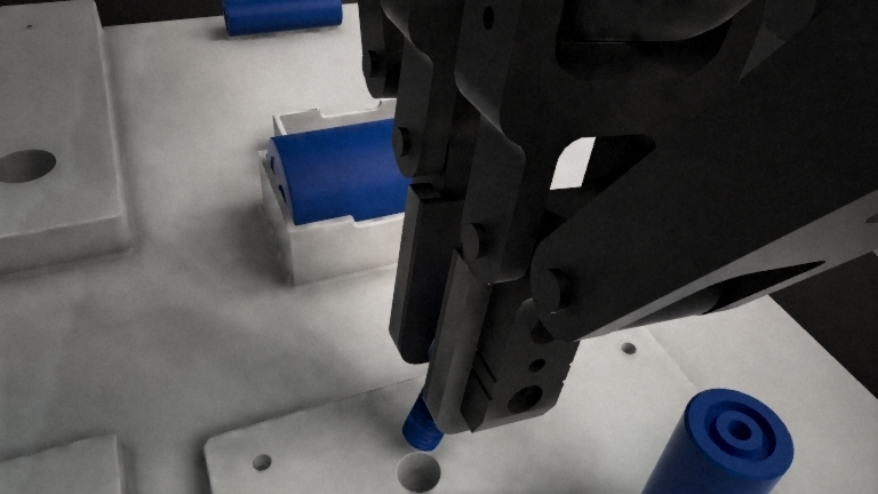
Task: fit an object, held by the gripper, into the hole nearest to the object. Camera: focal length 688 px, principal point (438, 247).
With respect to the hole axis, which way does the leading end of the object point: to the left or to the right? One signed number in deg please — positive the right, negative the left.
-18
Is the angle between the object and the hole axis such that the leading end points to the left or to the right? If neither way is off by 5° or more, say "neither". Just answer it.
Left
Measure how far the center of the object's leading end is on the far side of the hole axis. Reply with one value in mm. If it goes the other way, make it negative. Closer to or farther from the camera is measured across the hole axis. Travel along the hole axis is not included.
5
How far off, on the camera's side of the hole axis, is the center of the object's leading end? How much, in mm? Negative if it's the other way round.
-5
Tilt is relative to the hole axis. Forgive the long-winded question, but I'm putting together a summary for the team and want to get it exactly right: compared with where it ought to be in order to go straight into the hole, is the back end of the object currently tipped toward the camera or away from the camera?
Away
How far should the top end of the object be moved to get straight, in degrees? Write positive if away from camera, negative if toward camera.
-12°
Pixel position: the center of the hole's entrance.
(418, 471)
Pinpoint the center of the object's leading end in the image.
(419, 436)
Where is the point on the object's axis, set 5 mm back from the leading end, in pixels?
(429, 419)
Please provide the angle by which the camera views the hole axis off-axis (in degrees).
30
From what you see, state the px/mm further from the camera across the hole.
4.4
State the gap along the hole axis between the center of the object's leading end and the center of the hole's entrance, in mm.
5
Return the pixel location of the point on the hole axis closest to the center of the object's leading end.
(419, 457)
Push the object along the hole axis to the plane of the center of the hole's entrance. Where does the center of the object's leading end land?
(418, 451)
